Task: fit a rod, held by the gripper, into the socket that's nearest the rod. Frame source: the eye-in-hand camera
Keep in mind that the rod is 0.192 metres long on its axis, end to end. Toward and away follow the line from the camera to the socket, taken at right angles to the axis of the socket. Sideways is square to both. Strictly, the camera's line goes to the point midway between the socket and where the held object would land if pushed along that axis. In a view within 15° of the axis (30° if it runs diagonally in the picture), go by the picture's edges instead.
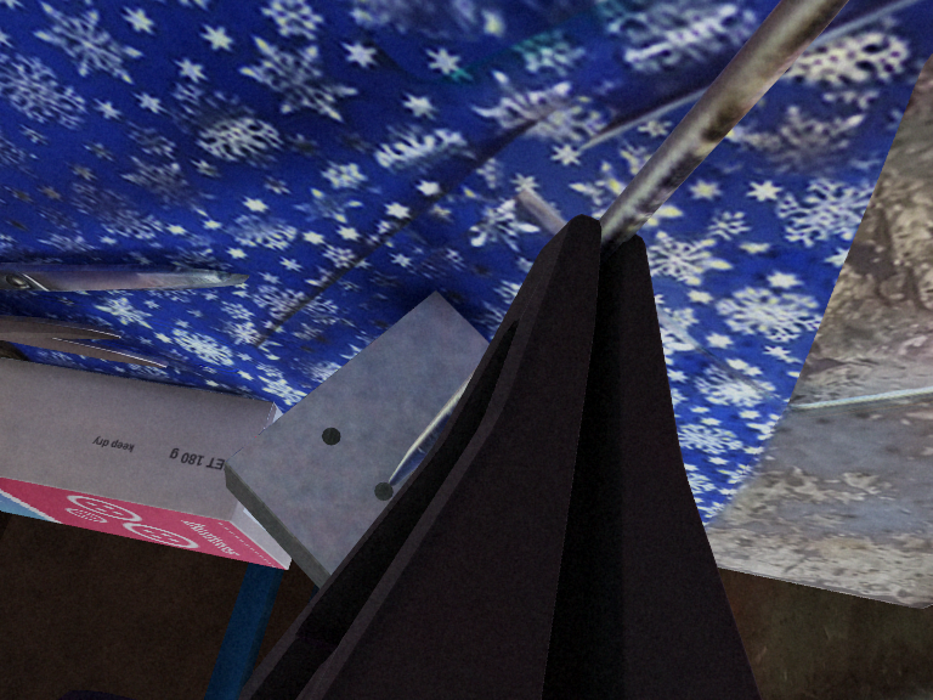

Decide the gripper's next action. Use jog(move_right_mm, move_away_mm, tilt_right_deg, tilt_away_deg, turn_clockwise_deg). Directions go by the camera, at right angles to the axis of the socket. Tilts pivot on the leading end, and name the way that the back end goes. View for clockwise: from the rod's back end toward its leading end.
jog(-0.8, -2.4, -3, -1, 0)
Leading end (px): (392, 483)
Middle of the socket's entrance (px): (383, 491)
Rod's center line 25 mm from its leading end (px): (413, 459)
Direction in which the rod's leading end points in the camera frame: [-0.29, 0.38, 0.88]
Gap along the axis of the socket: 2 mm
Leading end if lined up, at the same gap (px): (385, 489)
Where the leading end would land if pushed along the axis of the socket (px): (390, 485)
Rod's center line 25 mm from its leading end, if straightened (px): (407, 457)
